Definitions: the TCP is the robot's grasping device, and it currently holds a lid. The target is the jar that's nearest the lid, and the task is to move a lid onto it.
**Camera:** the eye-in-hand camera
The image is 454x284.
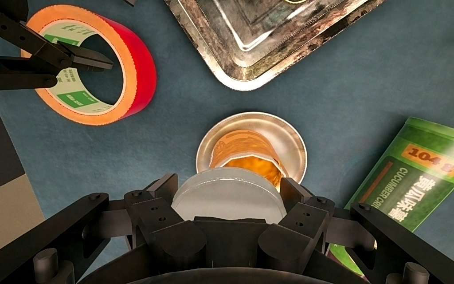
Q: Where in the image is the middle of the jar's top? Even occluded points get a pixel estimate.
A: (248, 190)
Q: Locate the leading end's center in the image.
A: (227, 215)
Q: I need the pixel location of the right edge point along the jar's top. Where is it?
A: (287, 187)
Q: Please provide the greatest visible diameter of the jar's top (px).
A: 79 px
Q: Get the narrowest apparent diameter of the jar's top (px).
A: 65 px
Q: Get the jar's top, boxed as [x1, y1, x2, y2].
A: [209, 155, 287, 220]
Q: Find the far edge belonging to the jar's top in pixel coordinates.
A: (249, 220)
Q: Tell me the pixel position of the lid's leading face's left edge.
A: (172, 218)
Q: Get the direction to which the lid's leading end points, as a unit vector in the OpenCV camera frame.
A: [0.01, -0.38, 0.93]
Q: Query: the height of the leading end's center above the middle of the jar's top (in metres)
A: 0.041 m
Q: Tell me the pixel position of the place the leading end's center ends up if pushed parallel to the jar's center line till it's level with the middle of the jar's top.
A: (227, 184)
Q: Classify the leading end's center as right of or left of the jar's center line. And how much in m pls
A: left, 0.019 m
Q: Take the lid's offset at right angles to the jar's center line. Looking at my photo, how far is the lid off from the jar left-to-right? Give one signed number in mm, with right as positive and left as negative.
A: -19 mm
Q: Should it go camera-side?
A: No.
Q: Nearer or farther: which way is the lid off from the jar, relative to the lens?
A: Nearer
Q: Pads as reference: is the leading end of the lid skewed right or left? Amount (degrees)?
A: Unclear from this view: somewhere between 24 deg left and 23 deg right. A closer look or another angle would help.
